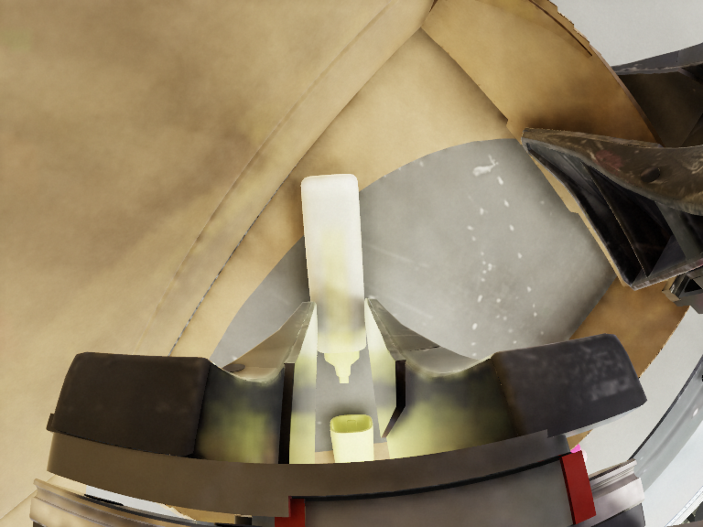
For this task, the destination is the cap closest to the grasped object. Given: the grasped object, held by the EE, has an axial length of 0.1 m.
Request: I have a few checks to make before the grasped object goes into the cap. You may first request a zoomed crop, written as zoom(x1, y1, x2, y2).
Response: zoom(270, 320, 420, 470)
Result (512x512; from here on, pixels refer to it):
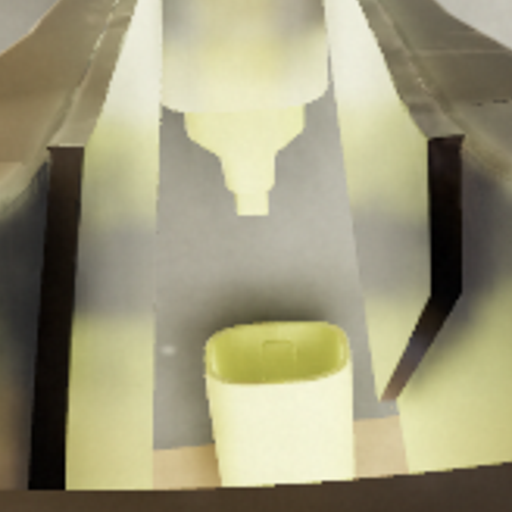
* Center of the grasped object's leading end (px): (252, 212)
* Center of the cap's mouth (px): (276, 352)
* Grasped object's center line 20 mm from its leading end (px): (243, 99)
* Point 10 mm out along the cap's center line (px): (272, 306)
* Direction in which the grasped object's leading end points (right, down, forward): [0.05, 0.95, 0.31]
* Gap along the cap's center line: 30.8 mm
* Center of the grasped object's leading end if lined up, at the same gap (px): (263, 200)
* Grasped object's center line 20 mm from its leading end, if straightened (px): (241, 96)
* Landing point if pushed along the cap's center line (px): (267, 364)
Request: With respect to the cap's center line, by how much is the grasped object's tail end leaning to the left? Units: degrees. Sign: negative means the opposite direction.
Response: -0.5
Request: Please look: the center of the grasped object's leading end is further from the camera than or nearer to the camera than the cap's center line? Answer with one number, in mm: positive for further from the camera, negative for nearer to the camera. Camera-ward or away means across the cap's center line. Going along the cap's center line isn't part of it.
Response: -2.9
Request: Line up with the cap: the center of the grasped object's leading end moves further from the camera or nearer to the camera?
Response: Further
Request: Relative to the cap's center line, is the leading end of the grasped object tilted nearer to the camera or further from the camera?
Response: Further
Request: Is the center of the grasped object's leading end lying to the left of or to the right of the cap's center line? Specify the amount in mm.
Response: Left, 1.7 mm
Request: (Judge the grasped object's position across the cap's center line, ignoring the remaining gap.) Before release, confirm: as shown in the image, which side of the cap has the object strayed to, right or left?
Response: Left
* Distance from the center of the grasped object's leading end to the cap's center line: 3.3 mm
